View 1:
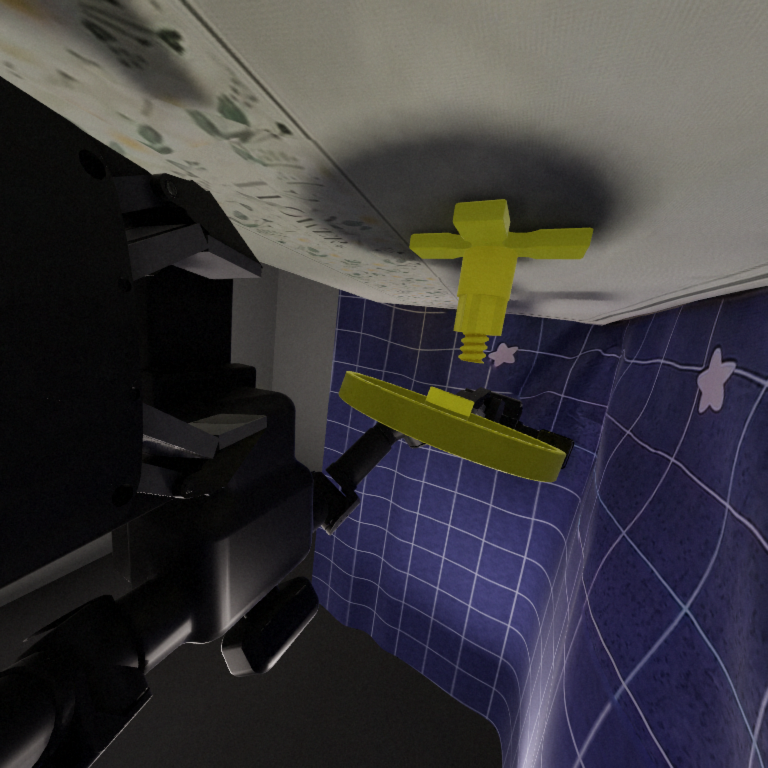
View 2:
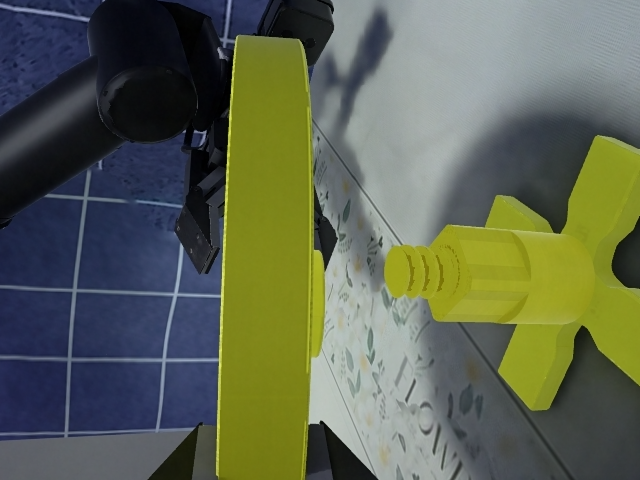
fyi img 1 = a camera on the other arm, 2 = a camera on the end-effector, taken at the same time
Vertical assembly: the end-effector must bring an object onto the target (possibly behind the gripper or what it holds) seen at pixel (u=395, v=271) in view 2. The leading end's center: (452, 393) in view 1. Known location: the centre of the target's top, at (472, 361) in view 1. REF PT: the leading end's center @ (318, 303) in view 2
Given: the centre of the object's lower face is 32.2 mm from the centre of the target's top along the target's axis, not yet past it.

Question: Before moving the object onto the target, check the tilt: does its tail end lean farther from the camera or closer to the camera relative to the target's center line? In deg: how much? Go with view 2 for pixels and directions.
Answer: Farther, 15°
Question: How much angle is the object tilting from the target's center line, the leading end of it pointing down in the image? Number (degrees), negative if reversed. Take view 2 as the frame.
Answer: -1
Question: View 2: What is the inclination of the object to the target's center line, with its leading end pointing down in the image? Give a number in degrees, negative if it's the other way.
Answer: -1
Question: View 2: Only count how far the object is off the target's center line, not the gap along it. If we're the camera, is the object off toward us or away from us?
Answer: away from us
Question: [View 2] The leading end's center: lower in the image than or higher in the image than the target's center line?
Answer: Lower
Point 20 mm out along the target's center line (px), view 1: (467, 384)
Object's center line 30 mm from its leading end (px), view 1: (440, 424)
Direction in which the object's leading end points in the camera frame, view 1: [0.34, -0.94, -0.04]
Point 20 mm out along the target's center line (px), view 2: (350, 269)
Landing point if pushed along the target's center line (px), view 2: (391, 305)
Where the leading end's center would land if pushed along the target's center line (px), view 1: (458, 358)
